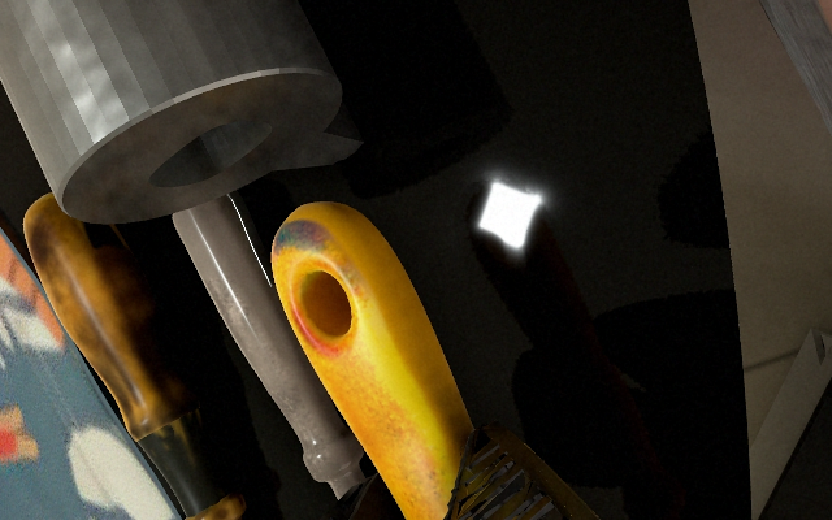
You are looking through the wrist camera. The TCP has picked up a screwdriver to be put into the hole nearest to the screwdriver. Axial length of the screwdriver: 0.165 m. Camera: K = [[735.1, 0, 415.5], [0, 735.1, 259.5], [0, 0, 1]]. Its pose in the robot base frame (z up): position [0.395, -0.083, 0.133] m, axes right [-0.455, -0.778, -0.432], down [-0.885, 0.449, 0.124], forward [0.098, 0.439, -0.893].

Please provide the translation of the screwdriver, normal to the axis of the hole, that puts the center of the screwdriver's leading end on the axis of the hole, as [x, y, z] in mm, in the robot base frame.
[0.0, 8.7, 3.3]

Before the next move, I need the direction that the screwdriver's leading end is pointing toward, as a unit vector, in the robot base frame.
[1.00, 0.02, -0.01]

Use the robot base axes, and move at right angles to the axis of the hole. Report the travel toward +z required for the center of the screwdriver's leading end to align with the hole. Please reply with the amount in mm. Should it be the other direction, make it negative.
3.3

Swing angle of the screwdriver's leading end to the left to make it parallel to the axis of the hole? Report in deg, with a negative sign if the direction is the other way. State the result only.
0

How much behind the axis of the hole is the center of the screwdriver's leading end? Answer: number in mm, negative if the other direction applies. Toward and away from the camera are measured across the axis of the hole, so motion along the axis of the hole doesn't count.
-2.2

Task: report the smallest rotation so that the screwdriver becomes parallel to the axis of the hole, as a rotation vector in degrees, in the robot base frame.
[0, -1, -1]

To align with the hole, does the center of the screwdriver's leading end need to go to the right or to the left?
Left

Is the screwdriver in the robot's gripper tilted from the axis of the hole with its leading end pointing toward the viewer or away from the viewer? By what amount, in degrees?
Away, 1°

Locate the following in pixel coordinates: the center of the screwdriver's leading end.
[301, 205]

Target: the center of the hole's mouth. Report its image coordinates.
[211, 155]

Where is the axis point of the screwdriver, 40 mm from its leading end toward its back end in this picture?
[420, 438]

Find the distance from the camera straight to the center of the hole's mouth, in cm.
12.3 cm

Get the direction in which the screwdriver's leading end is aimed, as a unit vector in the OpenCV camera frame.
[-0.46, -0.88, 0.11]

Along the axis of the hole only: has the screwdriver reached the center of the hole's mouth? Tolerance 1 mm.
No

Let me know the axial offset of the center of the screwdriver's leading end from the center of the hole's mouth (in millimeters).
14.2 mm

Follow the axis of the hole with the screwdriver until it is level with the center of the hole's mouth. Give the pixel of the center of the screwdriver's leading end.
[261, 127]
